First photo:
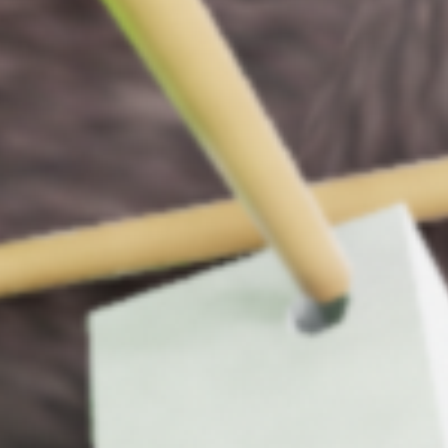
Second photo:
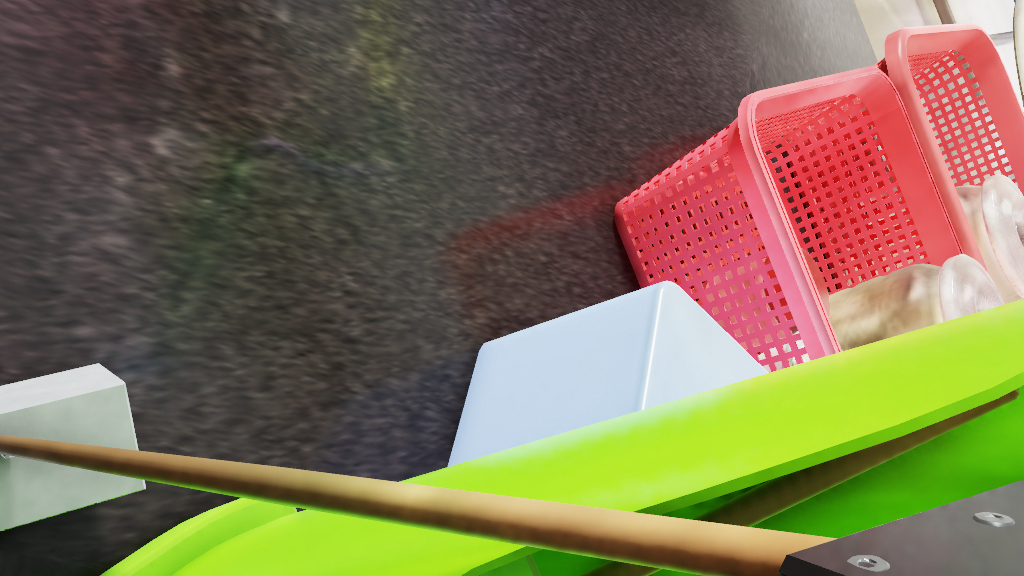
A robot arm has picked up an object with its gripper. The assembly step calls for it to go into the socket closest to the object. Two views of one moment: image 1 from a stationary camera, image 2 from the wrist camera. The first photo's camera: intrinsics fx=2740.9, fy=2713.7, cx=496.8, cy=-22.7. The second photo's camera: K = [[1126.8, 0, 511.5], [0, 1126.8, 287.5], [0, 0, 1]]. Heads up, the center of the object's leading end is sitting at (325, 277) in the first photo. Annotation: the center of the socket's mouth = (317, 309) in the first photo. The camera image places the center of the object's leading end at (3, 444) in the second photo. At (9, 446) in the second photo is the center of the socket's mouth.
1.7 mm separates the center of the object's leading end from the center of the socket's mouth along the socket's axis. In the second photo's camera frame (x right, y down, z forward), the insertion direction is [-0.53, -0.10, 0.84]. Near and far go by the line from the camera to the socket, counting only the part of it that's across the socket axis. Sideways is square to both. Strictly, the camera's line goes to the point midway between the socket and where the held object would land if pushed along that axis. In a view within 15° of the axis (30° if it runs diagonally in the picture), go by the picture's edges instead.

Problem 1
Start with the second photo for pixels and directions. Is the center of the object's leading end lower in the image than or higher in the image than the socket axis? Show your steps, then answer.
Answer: Leading end at (3, 444), socket at (9, 446)
Gap along the axis ≈ 1.7 mm
Pushed straight in, it lands at (2, 442)
Its miss has a component of 5.3 px toward the top of the picture
Scale that way ≈ 4.16 px/mm
Offset = 5.3 / 4.16 = 1.3 mm
=> higher
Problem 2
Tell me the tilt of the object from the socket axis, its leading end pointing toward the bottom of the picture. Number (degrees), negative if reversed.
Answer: +5
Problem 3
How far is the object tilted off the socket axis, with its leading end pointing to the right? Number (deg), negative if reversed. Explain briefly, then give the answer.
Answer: Leading end at (3, 444)
50 mm back along its center line: (119, 461)
If it were straight, that would be at (39, 499)
The difference has a component of 84.2 px to the right
At about 5.29 px/mm, that's 84.2 / 5.29 = 15.9 mm
Its back end leans asin(15.9 / 50) = 19° that way, so its leading end points to the left
=> -19
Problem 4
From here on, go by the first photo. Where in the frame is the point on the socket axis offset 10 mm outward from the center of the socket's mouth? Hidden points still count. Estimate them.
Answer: (271, 224)
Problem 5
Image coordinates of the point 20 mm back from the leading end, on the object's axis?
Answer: (255, 163)
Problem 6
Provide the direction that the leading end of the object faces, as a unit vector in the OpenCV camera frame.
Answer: [0.21, 0.51, 0.83]
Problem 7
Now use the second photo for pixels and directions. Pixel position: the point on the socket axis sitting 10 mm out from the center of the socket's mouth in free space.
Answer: (15, 456)
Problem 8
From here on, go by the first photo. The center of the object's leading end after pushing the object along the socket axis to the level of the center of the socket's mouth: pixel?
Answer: (333, 292)
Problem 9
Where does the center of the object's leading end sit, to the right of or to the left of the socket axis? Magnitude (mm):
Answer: 1.7 mm right
